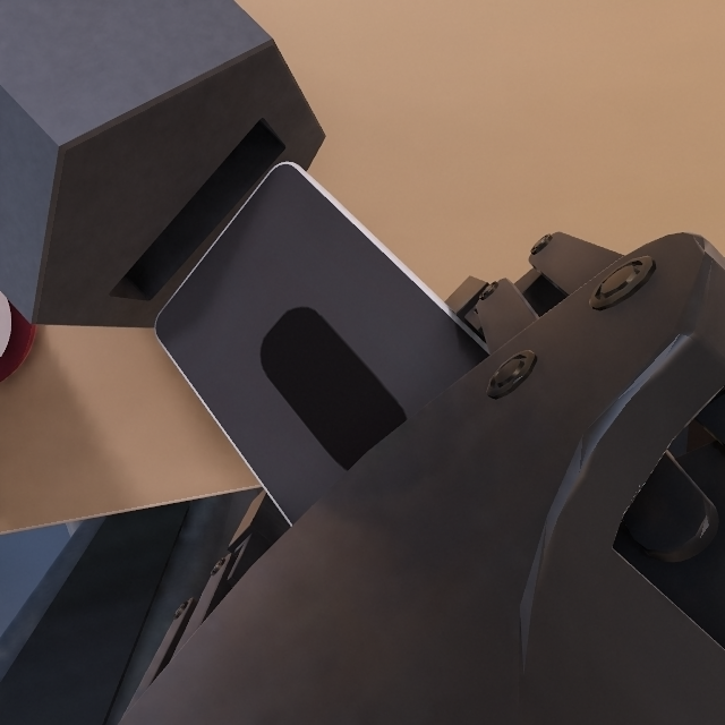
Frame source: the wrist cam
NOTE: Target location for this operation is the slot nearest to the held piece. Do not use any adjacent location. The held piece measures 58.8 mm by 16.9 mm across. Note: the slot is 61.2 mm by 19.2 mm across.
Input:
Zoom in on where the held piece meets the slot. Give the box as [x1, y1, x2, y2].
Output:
[0, 60, 450, 510]
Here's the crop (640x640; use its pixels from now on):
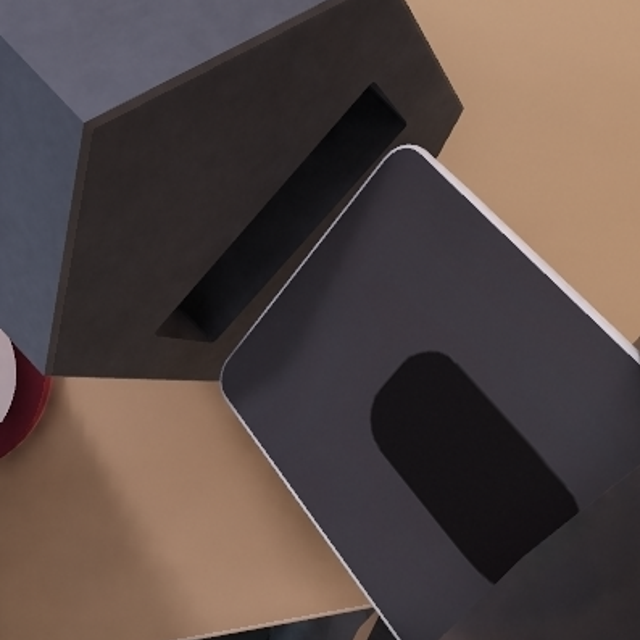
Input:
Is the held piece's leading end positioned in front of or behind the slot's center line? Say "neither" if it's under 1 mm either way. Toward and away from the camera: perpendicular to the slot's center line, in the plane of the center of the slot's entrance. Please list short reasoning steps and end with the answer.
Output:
Leading end at [330, 274], slot at [285, 225]
Gap along the axis ≈ 13.1 mm
Pushed straight in, it lands at [284, 227]
Its miss has a component of 0.9 px away from the viewer
Scale that way ≈ 2.71 px/mm
Offset = 0.9 / 2.71 = 0.3 mm
=> neither
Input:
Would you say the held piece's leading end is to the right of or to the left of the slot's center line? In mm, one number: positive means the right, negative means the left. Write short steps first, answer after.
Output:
Leading end at [330, 274], slot at [285, 225]
Gap along the axis ≈ 13.1 mm
Pushed straight in, it lands at [284, 227]
Its miss has a component of 1.5 px to the left
Scale that way ≈ 5.19 px/mm
Offset = 1.5 / 5.19 = 0.3 mm
=> -0.3
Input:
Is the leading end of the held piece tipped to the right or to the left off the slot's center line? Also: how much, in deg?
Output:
Right, 3°
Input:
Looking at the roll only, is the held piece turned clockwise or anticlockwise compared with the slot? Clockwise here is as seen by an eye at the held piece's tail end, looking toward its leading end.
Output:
Anticlockwise
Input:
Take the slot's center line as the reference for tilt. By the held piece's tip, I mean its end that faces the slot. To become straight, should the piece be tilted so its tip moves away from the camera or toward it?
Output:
It should be tilted so its tip moves toward the camera.
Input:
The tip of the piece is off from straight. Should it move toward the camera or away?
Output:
toward
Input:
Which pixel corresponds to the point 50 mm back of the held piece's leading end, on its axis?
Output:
[492, 460]
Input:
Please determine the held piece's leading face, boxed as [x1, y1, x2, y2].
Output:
[213, 138, 444, 384]
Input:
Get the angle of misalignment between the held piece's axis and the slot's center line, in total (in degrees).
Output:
16°
